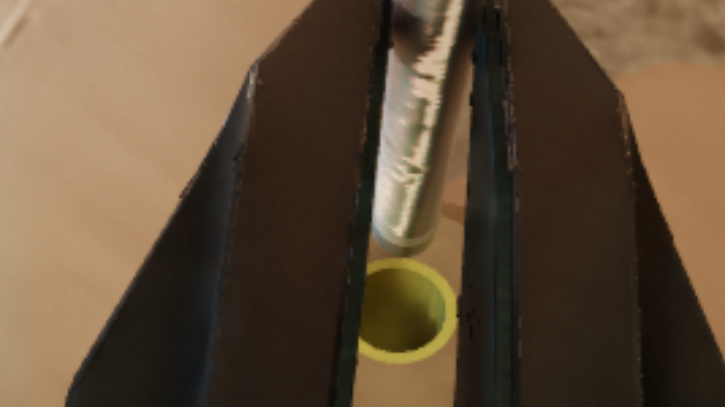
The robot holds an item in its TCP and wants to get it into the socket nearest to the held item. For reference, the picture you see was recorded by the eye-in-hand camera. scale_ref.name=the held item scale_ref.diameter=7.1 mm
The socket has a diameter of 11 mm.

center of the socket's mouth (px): (396, 309)
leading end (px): (404, 224)
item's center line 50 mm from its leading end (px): (424, 91)
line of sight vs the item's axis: 13 deg
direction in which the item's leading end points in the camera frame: [-0.08, 0.43, 0.90]
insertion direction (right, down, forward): [-0.10, 0.75, 0.65]
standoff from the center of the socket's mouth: 13.7 mm
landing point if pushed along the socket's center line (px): (396, 297)

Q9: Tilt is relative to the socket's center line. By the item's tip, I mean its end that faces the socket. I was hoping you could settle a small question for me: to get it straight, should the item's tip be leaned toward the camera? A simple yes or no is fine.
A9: Yes

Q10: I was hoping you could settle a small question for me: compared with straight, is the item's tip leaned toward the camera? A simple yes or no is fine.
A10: No

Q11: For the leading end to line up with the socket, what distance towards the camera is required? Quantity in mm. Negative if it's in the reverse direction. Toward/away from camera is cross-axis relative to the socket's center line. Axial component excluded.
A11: 1.5

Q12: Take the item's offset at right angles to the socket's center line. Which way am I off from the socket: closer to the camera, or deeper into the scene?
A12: Deeper into the scene.
